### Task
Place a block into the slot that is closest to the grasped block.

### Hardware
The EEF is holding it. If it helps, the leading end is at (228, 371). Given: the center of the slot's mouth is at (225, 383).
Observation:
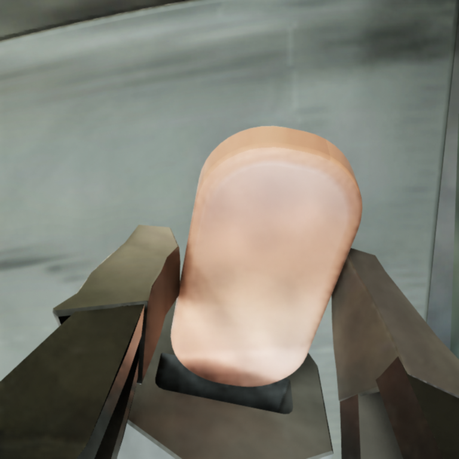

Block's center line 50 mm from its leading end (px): (274, 213)
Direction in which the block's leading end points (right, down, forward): [-0.19, 0.81, 0.56]
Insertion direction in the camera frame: [-0.23, 0.88, 0.42]
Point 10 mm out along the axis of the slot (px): (234, 353)
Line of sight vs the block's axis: 41 degrees
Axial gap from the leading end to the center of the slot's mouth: 3.5 mm
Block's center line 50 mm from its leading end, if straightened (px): (281, 199)
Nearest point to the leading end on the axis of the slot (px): (228, 372)
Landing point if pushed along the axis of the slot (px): (225, 382)

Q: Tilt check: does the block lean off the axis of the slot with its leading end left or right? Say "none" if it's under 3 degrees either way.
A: none

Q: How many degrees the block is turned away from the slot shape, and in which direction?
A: 2° counterclockwise

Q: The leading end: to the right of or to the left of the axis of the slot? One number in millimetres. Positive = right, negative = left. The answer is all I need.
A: 0.0

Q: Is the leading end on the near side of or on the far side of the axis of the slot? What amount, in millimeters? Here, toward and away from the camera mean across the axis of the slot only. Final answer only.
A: Far side, 0.4 mm

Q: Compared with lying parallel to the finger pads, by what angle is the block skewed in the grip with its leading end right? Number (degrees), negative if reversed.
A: 0

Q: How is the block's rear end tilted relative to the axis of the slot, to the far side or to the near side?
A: Near side

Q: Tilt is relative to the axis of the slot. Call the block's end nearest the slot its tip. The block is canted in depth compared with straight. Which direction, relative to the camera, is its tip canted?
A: Away from the camera
